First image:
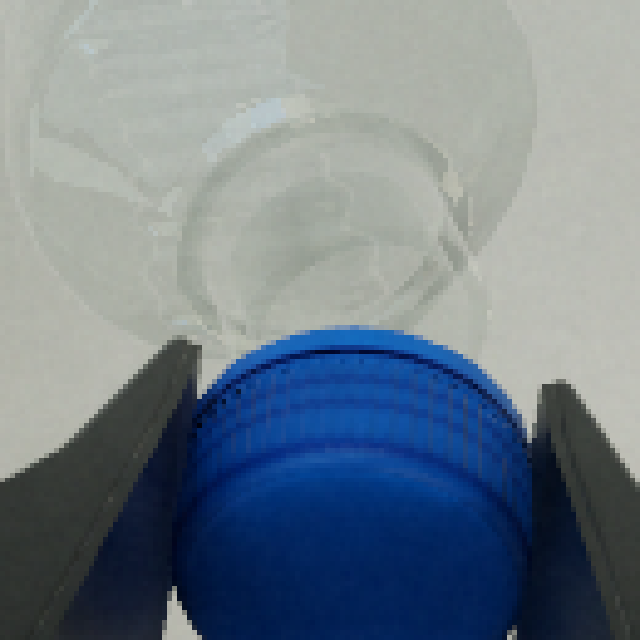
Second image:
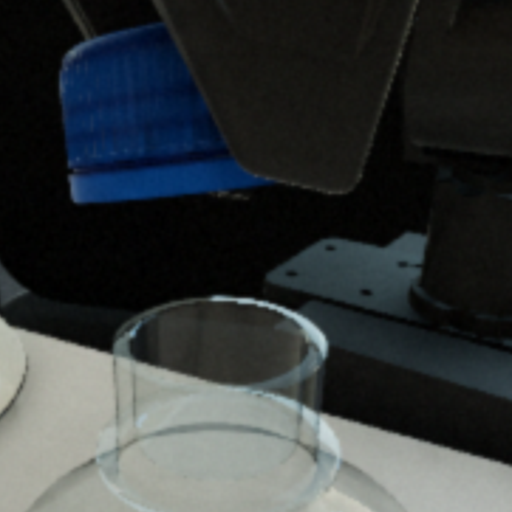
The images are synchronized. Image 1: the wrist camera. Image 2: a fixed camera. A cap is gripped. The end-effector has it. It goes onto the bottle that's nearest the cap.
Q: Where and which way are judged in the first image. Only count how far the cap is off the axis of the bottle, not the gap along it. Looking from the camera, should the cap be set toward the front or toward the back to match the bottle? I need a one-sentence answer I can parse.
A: It should be set toward the back.

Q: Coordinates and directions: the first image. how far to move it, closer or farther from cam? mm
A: farther, 2 mm

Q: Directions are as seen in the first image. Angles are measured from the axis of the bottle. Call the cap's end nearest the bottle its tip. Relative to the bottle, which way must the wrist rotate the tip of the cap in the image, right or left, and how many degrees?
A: Left, 16 degrees

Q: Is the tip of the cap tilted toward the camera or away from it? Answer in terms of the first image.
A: away

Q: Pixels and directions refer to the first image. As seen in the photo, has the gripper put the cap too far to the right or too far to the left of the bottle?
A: It has put it too far to the left.

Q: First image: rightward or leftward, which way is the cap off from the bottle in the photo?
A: leftward

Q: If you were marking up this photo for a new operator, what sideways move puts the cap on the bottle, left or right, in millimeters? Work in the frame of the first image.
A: Right, 5 mm
